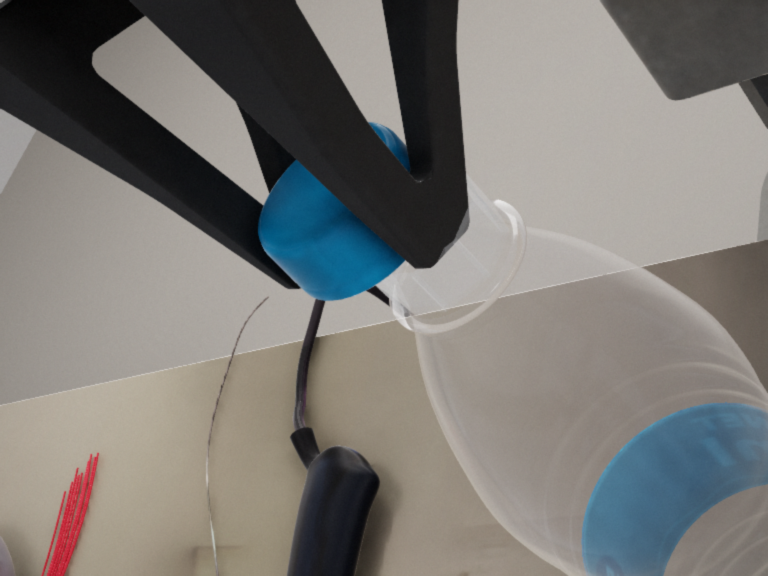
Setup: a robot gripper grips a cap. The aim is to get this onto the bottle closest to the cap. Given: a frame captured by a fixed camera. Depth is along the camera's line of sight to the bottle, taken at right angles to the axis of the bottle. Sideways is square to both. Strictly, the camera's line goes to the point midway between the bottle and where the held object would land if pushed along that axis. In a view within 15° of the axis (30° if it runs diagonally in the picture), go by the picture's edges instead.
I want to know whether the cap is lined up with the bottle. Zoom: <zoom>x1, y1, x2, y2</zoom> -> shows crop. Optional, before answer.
<zoom>260, 50, 560, 350</zoom>
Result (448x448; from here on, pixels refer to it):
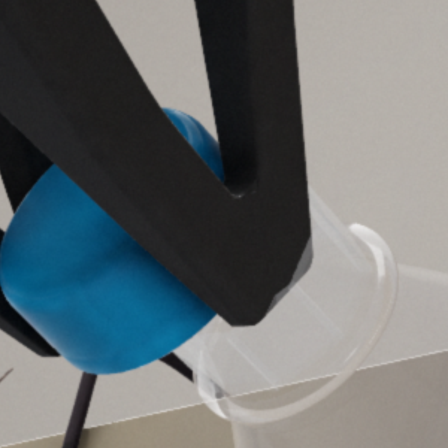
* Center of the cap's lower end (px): (161, 272)
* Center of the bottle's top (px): (234, 261)
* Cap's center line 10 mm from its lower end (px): (113, 222)
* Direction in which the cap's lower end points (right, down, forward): [0.58, 0.59, 0.55]
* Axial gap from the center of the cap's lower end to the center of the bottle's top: 2.1 mm
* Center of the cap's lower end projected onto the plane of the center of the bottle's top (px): (171, 282)
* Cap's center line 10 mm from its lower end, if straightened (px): (112, 224)

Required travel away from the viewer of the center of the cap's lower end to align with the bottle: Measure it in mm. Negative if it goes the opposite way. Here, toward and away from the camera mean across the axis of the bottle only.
-6.7

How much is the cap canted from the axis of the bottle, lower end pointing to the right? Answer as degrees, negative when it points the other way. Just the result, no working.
-1

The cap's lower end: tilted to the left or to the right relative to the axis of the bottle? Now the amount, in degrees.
1° left

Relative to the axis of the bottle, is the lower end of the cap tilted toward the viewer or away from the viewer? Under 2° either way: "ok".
ok
